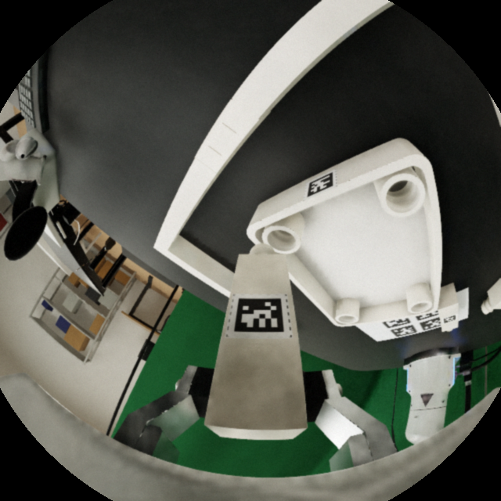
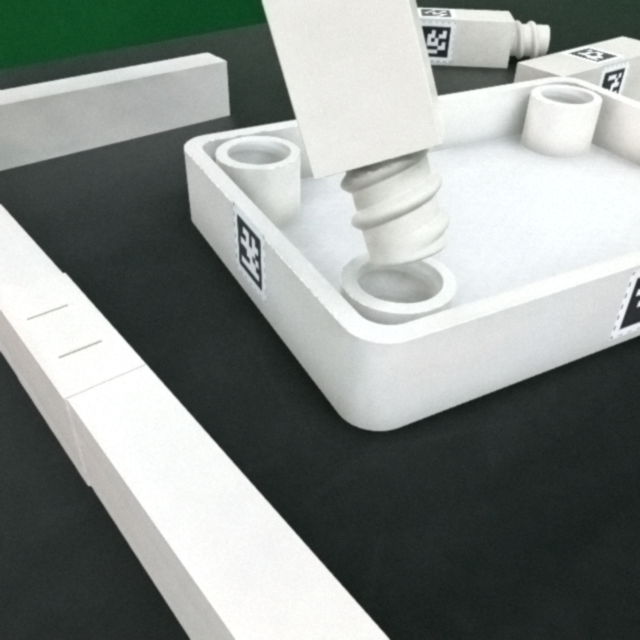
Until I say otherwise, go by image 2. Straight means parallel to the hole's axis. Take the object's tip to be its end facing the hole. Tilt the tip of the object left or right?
Left
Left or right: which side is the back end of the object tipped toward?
Left
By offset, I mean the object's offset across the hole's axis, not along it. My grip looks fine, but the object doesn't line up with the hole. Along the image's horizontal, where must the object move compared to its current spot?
To the left of it.
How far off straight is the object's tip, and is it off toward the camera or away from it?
17°, toward the camera
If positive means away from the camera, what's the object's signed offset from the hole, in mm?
-12.0 mm
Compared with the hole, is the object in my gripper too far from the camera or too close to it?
It's too close to the camera.
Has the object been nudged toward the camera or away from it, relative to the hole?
Toward it
